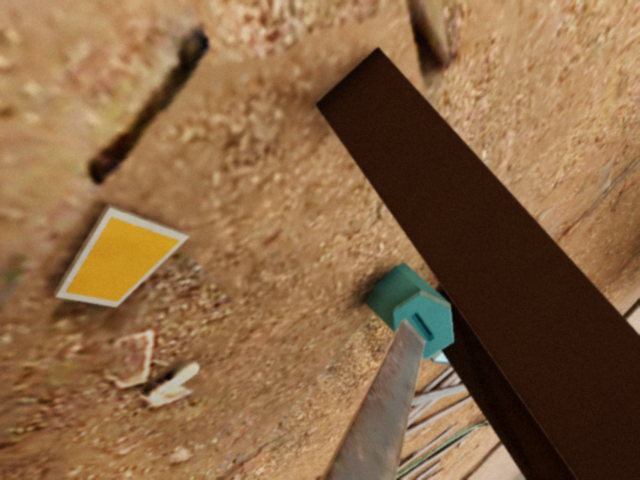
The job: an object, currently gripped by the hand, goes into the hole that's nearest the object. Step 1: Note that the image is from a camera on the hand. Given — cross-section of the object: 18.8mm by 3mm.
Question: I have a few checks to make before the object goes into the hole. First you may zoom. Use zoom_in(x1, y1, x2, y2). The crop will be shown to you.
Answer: zoom_in(370, 290, 470, 390)
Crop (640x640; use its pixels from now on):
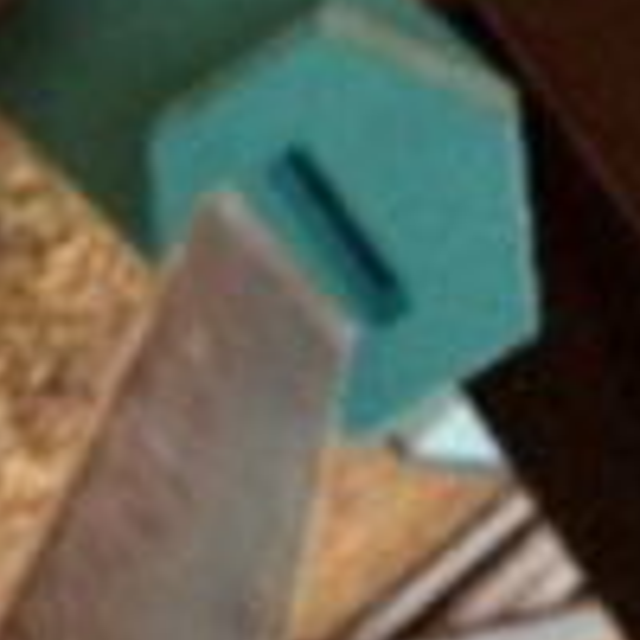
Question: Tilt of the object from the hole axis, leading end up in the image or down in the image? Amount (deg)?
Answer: 0.8° down
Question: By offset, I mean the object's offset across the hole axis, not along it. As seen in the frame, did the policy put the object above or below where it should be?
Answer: Above
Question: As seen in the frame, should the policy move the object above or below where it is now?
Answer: Below
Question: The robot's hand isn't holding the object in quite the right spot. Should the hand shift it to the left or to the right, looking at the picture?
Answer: It should shift it to the right.
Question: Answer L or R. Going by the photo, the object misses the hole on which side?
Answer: L
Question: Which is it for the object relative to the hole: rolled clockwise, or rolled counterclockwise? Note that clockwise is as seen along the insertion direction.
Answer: Counterclockwise
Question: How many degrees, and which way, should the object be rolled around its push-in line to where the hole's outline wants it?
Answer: 7.2° clockwise.
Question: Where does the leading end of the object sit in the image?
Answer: x=279, y=261
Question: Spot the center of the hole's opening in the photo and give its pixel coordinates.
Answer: x=338, y=236
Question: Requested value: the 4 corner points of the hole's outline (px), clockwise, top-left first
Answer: x=260, y=167, x=299, y=141, x=416, y=307, x=377, y=332
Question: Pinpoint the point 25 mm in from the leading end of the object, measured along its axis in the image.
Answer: x=259, y=319
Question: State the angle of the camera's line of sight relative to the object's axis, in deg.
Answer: 12.4
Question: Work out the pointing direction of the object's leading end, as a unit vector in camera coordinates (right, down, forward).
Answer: [0.25, -0.03, 0.97]
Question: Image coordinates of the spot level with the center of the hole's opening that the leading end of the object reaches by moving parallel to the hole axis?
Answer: x=295, y=206
